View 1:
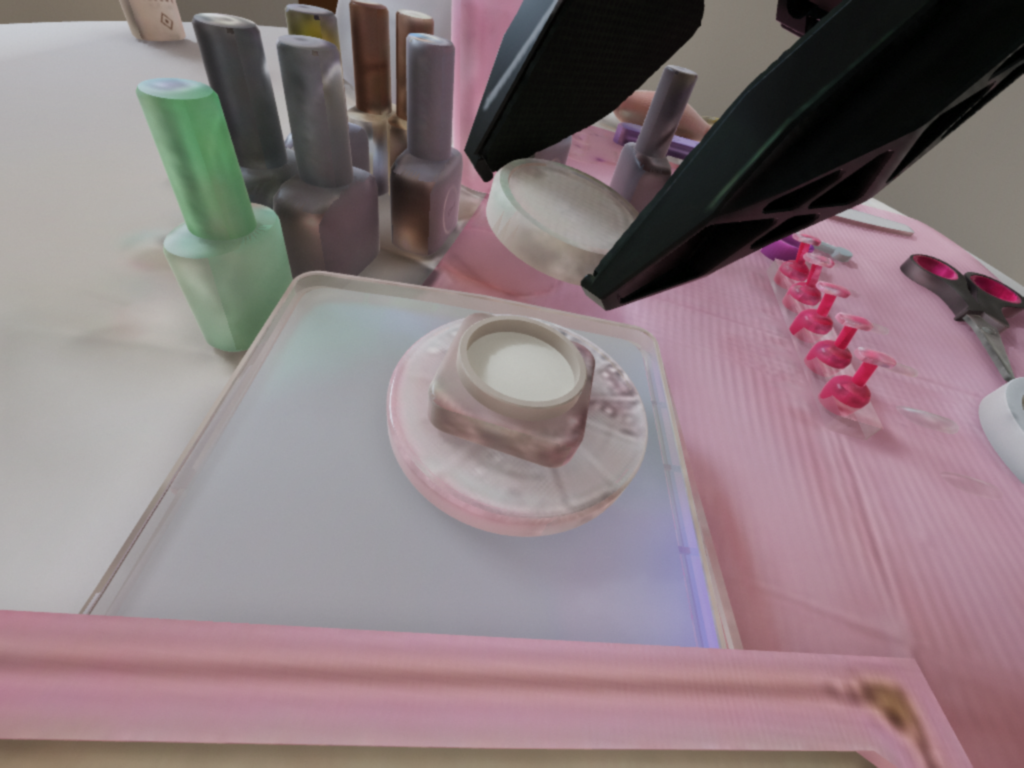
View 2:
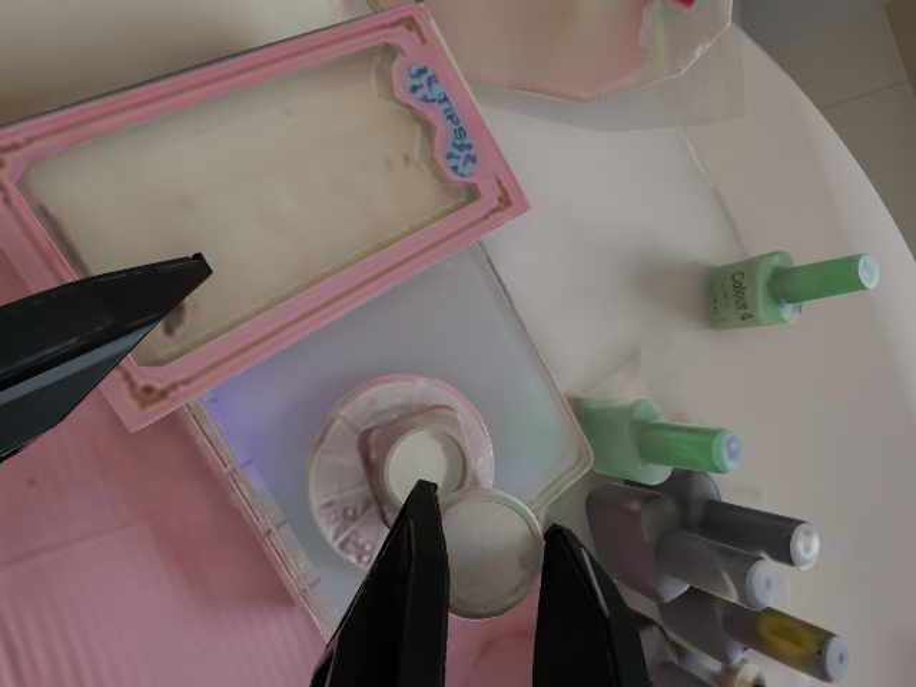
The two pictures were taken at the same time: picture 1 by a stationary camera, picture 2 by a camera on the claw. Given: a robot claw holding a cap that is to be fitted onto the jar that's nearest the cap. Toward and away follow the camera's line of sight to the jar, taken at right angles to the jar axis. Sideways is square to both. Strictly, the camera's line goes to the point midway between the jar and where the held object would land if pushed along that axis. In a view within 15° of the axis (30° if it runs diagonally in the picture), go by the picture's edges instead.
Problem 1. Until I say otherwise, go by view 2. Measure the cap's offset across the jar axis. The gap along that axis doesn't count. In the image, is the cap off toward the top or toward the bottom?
Bottom
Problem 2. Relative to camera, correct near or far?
Near
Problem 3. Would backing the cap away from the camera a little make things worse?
Yes
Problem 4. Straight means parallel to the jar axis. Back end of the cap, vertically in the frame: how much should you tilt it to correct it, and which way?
4.4°, up
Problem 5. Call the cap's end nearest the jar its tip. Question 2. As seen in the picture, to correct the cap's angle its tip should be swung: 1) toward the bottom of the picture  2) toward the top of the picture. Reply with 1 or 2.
1
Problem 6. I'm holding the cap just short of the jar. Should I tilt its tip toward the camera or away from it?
Toward the camera.
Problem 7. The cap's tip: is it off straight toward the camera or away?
Away, by 7.0°.
